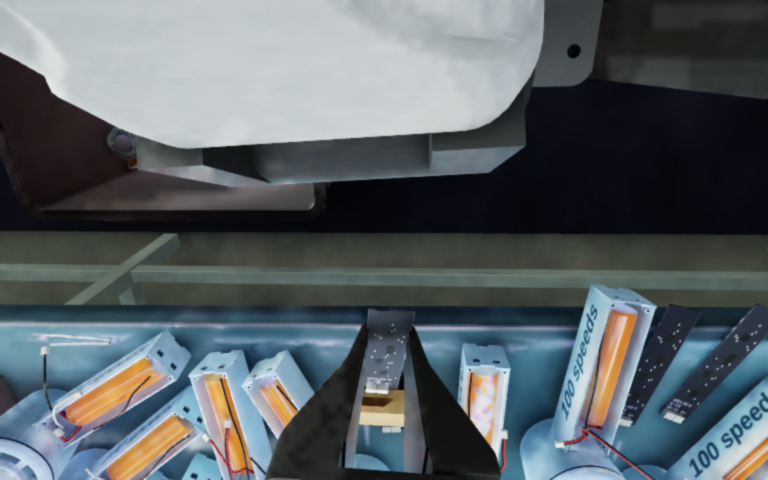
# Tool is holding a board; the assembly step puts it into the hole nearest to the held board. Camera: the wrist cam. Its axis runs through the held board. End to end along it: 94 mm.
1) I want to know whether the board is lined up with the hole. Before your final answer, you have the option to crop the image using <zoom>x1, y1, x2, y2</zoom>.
<zoom>330, 320, 430, 420</zoom>
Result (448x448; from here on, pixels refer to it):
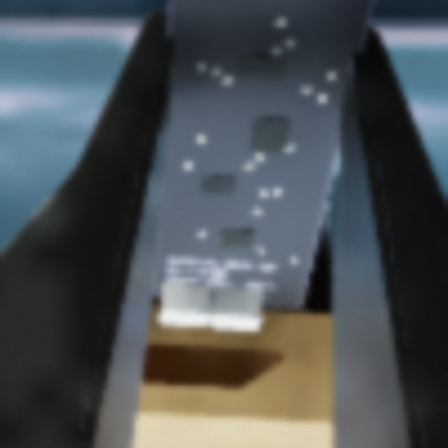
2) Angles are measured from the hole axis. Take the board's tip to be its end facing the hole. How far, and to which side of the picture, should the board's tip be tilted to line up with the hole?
4° to the right
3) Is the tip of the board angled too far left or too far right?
Too far left
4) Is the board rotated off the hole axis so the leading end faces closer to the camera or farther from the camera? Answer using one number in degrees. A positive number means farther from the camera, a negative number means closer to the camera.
1
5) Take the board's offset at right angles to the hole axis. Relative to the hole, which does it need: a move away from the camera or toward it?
toward
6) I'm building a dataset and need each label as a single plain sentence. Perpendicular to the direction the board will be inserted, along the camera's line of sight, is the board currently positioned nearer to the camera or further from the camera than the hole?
It is positioned further from the camera.
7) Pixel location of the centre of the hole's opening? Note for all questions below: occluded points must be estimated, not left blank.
(209, 366)
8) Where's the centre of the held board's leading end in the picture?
(226, 313)
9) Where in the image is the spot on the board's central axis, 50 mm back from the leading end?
(249, 162)
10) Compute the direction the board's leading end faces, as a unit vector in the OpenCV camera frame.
[-0.06, 0.61, 0.79]
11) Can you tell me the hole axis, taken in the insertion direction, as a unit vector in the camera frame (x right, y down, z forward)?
[0.02, 0.63, 0.78]
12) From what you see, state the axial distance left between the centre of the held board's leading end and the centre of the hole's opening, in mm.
13.0 mm
